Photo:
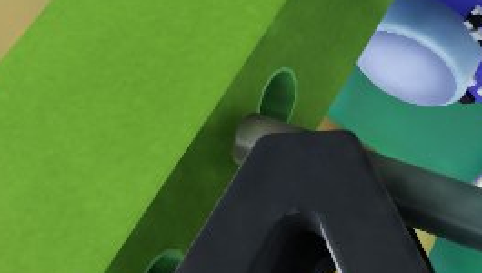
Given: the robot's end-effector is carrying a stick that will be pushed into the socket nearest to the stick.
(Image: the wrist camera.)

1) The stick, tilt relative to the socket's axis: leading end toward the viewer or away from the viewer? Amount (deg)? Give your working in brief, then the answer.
If it were straight, the stick would be seen about 60° from end-on
It's seen about 66° from end-on
Its back end leans 66 - 60 = 6° away from the viewer, so its leading end points toward the viewer
Answer: toward, 6°
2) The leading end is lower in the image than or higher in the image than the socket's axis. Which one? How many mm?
lower, 6.6 mm
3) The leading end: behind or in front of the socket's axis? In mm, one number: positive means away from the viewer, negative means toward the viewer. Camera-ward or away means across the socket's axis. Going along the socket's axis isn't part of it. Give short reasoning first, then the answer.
Leading end at [243, 136], socket at [277, 103]
Gap along the axis ≈ 1.1 mm
Pushed straight in, it lands at [237, 134]
Its miss has a component of 29.9 px toward the viewer
Scale that way ≈ 3.12 px/mm
Offset = 29.9 / 3.12 = 9.6 mm
Answer: -9.6
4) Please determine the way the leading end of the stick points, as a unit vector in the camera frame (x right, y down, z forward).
[-0.87, -0.26, 0.42]
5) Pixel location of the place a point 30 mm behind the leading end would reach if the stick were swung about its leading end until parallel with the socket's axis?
[423, 194]
